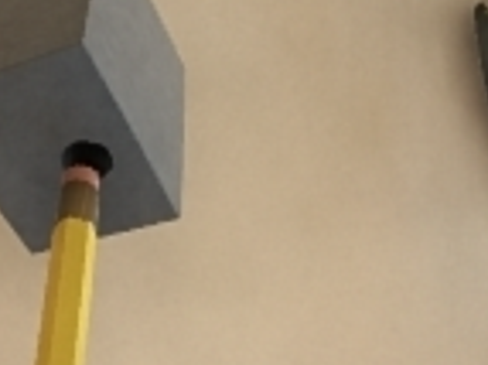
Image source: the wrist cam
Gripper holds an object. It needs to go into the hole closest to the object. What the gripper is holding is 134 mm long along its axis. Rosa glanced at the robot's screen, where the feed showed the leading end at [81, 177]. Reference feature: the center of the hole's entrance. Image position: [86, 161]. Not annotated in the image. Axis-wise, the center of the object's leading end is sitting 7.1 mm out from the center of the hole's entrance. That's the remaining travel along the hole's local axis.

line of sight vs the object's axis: 44°
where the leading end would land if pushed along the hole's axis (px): [84, 153]
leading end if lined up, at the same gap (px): [83, 185]
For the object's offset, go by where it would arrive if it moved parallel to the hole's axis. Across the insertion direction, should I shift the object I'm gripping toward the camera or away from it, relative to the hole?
I should shift it away from the camera.
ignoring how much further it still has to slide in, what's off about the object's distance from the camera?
it's too close
